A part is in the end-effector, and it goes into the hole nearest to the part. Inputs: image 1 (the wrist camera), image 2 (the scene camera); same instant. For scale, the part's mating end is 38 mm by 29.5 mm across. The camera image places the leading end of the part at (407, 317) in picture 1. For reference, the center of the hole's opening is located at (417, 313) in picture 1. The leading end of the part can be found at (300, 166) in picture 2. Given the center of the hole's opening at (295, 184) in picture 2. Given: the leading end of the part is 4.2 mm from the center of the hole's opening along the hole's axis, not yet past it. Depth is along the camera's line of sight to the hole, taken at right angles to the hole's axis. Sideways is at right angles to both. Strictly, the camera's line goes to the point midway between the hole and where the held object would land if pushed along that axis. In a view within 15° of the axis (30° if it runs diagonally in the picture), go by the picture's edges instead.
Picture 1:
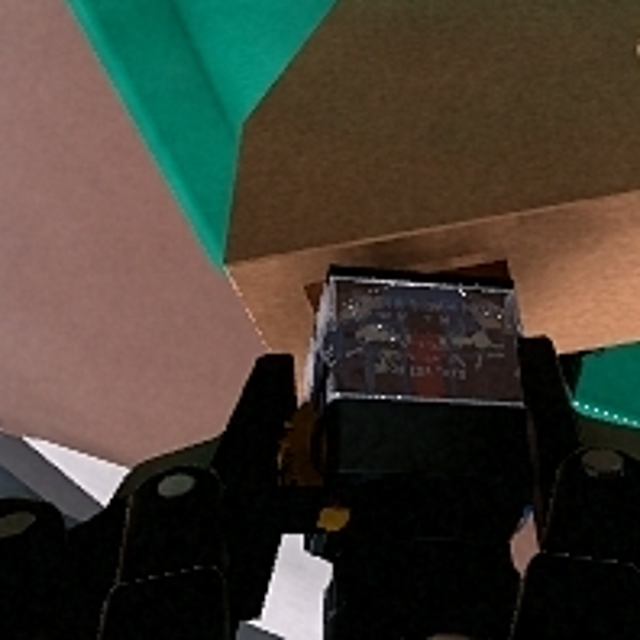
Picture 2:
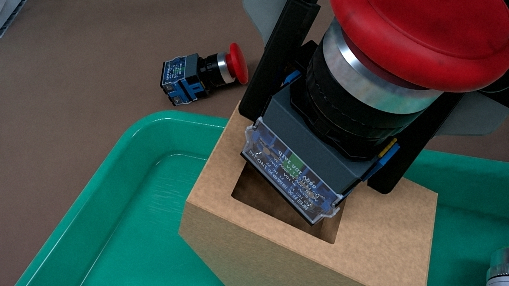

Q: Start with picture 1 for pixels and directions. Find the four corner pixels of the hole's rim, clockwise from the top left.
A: (301, 284), (504, 249), (524, 339), (340, 370)

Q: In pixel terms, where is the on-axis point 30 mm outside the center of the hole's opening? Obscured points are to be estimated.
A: (428, 466)

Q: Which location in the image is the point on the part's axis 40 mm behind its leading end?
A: (421, 544)

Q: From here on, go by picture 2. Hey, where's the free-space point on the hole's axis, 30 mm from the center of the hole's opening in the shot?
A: (328, 144)

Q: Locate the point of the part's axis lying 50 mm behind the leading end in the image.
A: (367, 79)

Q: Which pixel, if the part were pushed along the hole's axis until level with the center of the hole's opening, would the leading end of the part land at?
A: (296, 171)

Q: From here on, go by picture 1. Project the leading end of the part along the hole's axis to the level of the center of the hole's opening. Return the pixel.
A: (406, 298)

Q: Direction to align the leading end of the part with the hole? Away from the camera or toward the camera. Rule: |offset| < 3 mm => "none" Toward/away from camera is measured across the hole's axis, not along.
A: Away

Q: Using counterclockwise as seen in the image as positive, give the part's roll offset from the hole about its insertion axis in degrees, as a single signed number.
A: -23

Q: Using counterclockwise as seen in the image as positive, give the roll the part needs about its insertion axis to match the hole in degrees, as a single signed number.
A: 23

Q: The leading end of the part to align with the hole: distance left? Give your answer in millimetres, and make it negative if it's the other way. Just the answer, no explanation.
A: -2

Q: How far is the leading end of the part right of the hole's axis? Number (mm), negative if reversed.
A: -2

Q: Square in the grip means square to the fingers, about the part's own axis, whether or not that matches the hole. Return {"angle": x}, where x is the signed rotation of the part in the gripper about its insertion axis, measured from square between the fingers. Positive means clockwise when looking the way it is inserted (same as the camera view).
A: {"angle": 16}
